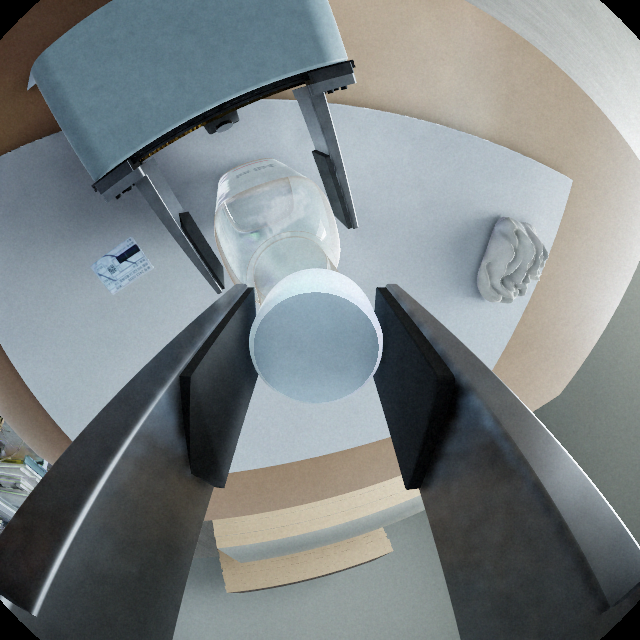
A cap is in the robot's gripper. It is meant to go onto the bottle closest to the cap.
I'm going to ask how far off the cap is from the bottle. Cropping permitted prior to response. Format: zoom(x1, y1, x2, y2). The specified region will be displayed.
zoom(210, 210, 380, 380)
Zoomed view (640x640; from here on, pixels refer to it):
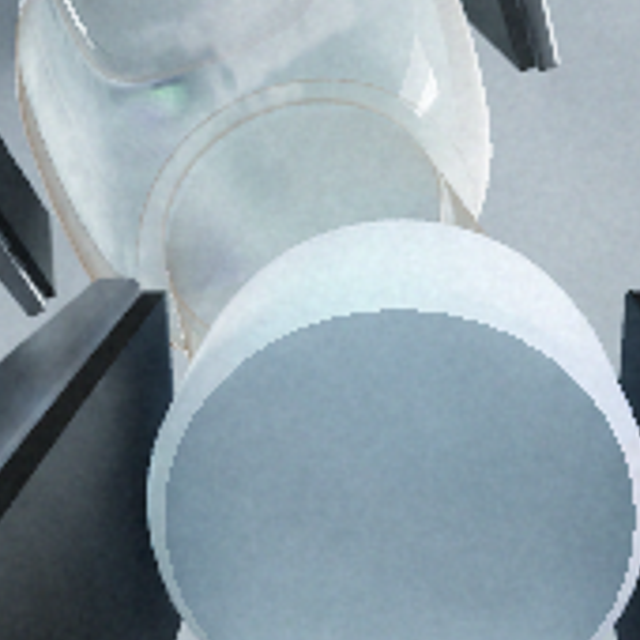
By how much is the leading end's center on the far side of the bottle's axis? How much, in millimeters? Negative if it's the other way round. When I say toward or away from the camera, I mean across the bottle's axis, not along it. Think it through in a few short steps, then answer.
Leading end at [401, 427], bottle at [356, 339]
Gap along the axis ≈ 14.1 mm
Pushed straight on, it lands at [360, 341]
Its miss has a component of 2.7 px away from the camera
Scale that way ≈ 8.18 px/mm
Offset = 2.7 / 8.18 = 0.3 mm
=> 0.3
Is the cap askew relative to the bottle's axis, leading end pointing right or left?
Right
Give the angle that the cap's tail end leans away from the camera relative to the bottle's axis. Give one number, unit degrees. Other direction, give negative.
-21
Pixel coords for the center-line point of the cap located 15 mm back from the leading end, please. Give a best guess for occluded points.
[399, 503]
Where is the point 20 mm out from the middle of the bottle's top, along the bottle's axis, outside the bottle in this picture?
[417, 467]
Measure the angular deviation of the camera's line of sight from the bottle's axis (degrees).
36
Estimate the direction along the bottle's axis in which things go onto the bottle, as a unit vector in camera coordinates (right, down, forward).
[-0.29, -0.59, 0.75]
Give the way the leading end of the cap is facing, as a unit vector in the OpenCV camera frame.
[0.00, -0.38, 0.93]
